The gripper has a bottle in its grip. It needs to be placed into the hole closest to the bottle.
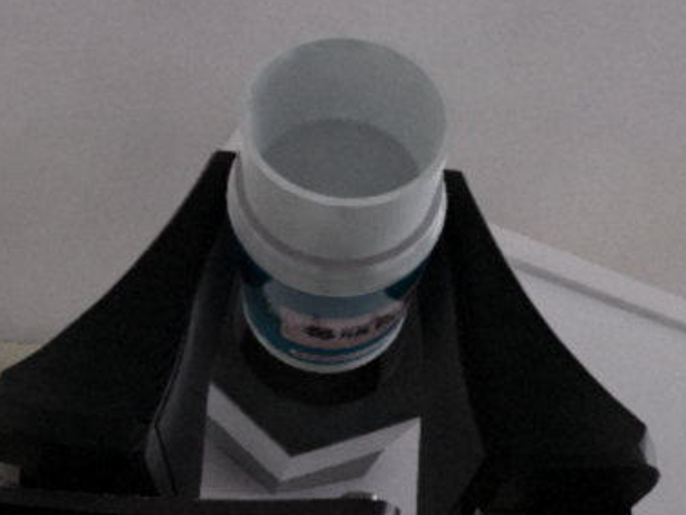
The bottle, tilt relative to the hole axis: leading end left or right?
right

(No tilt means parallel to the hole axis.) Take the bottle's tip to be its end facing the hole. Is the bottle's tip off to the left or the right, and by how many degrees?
The right, 3°

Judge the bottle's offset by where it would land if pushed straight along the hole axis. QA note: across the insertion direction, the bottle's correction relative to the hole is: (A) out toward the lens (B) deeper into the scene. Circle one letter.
A

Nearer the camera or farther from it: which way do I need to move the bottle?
Nearer the camera.

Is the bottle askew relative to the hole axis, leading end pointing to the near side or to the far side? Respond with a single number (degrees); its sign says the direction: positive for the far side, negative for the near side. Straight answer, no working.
-1

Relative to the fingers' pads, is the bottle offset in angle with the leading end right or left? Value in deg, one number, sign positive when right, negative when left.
0
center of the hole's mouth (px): x=322, y=320
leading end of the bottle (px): x=324, y=297
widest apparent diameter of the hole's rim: 175 px
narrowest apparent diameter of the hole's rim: 163 px
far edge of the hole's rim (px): x=344, y=244
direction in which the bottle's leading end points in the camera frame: [-0.05, 0.54, 0.84]
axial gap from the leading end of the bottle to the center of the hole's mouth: 9.2 mm
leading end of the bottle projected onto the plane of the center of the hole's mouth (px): x=321, y=310
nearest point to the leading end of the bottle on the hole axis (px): x=326, y=307
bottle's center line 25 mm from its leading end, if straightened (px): x=337, y=251
